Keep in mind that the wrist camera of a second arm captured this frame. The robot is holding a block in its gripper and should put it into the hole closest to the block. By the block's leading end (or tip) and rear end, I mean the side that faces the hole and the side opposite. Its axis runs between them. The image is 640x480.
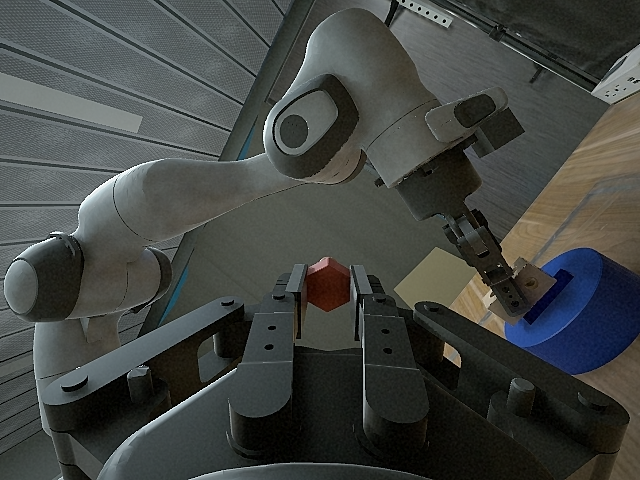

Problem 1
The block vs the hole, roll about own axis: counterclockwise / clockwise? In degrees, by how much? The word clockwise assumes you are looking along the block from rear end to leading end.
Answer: 5° clockwise

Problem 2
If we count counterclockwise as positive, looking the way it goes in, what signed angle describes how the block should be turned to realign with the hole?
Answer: 5°

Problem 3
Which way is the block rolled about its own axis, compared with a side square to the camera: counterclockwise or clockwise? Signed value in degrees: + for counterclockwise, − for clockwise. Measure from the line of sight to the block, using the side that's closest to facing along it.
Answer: -8

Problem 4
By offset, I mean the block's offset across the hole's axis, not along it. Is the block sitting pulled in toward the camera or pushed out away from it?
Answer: Pulled in toward the camera, 6 mm.

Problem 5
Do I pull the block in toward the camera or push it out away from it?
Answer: Push it out away from the camera, 6 mm.

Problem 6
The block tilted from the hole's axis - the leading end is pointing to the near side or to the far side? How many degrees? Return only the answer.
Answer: 0°

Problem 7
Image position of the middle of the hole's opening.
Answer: (546, 296)

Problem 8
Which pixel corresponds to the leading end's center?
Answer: (530, 299)

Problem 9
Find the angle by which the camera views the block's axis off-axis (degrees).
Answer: 67

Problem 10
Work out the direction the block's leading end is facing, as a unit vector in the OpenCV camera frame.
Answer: [0.81, 0.56, -0.20]

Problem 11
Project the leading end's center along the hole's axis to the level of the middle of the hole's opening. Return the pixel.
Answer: (541, 306)
